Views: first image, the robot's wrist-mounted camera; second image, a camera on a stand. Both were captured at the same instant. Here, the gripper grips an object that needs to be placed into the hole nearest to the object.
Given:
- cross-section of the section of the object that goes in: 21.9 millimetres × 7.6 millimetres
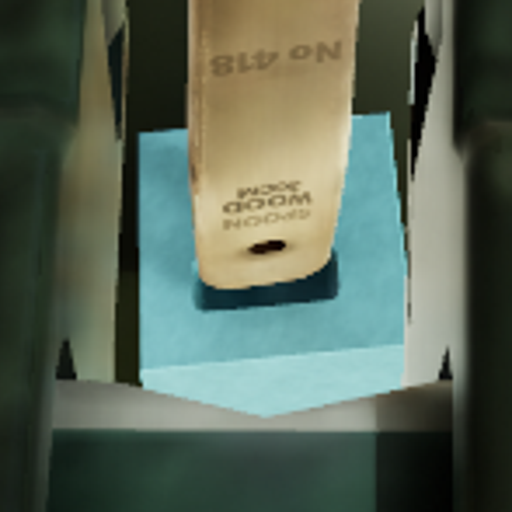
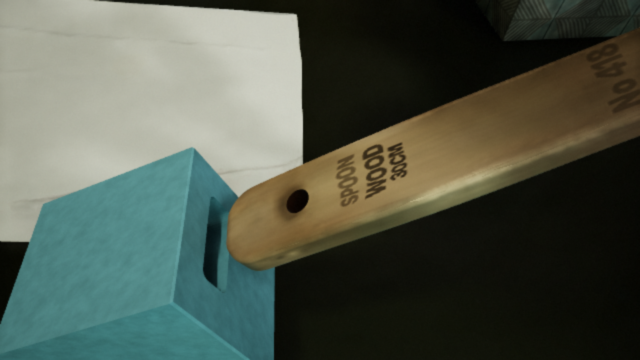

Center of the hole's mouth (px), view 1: (265, 278)
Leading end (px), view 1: (262, 266)
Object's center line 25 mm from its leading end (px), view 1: (263, 216)
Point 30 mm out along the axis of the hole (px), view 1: (257, 195)
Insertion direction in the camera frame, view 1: [-0.05, 0.61, 0.79]
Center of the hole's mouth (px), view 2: (218, 242)
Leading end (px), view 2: (233, 237)
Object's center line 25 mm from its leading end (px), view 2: (318, 203)
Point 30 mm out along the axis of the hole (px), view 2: (328, 207)
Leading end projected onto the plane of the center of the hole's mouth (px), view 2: (218, 242)
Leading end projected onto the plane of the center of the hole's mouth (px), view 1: (263, 276)

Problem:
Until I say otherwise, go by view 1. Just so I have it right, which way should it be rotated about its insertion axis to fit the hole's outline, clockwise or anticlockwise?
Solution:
Clockwise

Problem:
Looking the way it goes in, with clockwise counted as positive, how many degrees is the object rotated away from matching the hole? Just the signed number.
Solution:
-4.4

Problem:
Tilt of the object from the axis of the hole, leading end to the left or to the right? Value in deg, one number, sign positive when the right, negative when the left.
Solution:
-2.3

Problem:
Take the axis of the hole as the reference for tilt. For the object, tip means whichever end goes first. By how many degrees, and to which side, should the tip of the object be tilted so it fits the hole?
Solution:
2.3° to the right

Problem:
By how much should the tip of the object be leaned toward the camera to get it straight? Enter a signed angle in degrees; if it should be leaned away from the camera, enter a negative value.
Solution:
7.8°

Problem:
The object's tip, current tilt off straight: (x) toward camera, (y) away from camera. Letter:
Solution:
y
